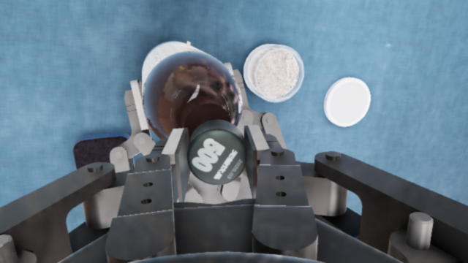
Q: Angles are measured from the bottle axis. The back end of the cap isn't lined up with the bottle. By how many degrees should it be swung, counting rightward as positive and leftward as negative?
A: +11.8°
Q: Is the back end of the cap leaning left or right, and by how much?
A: Left, 11.8°
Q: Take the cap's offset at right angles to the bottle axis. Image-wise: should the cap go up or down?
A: Up
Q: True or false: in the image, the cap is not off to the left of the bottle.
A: True
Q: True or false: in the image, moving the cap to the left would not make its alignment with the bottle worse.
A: True
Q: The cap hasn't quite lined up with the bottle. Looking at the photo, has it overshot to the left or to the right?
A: It has overshot to the right.
